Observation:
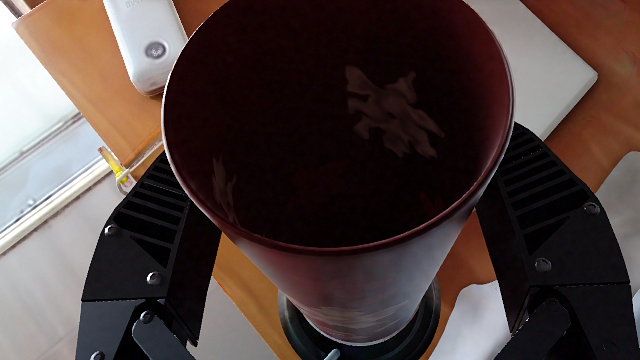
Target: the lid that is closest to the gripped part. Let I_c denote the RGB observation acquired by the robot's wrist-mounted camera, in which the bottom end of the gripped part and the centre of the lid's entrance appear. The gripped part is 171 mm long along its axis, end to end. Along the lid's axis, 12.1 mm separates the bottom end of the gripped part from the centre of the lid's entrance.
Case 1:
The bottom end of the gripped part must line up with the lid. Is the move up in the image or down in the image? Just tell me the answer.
down
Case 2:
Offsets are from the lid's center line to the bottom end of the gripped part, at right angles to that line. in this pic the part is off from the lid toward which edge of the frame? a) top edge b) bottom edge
a
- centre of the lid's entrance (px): (359, 294)
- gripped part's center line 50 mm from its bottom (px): (354, 252)
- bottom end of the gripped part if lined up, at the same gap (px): (359, 291)
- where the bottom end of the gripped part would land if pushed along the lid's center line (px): (358, 287)
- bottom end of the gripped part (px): (358, 283)
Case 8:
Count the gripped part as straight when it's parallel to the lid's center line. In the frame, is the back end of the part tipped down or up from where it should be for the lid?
up
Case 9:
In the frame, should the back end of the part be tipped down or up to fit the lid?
down
